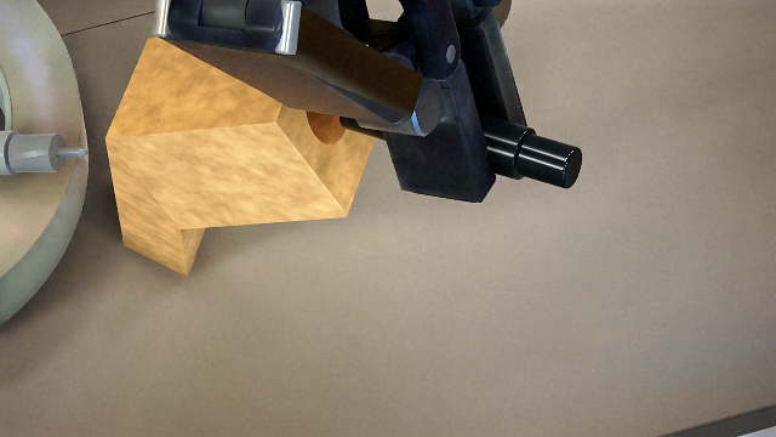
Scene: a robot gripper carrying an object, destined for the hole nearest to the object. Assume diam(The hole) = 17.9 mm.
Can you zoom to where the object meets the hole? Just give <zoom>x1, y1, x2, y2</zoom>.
<zoom>280, 0, 530, 250</zoom>
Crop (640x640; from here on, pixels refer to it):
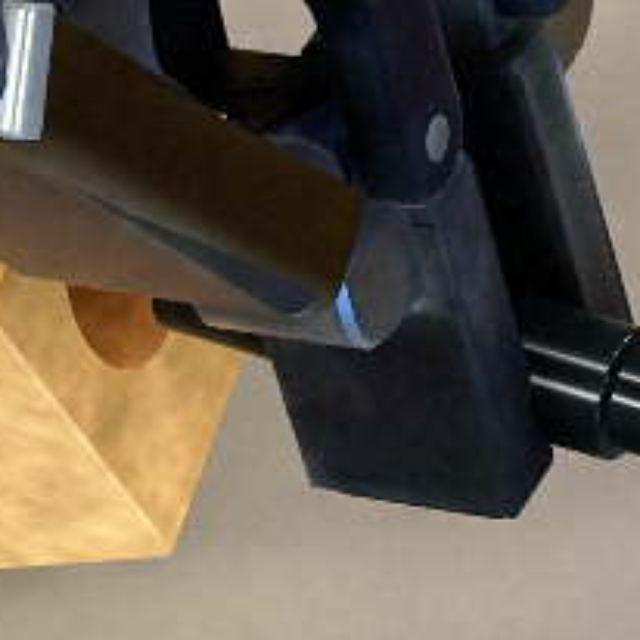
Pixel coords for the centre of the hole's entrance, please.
(120, 270)
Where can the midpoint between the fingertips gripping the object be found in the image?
(470, 414)
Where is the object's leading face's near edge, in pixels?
(151, 270)
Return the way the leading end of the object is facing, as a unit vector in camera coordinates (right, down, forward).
[-0.88, -0.27, 0.40]
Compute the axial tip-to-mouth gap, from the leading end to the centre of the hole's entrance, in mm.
6.5 mm
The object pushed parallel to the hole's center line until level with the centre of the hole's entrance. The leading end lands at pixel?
(120, 270)
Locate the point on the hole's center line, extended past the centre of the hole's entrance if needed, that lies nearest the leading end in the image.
(181, 264)
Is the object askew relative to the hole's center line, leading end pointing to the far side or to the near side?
Near side
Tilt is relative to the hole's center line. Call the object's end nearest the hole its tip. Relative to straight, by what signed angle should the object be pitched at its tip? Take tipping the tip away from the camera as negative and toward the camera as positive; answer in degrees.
-6.3°
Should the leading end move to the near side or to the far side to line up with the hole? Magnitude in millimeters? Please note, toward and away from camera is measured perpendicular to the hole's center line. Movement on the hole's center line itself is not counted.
Near side, 0.1 mm
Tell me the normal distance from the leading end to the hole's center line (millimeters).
0.1 mm
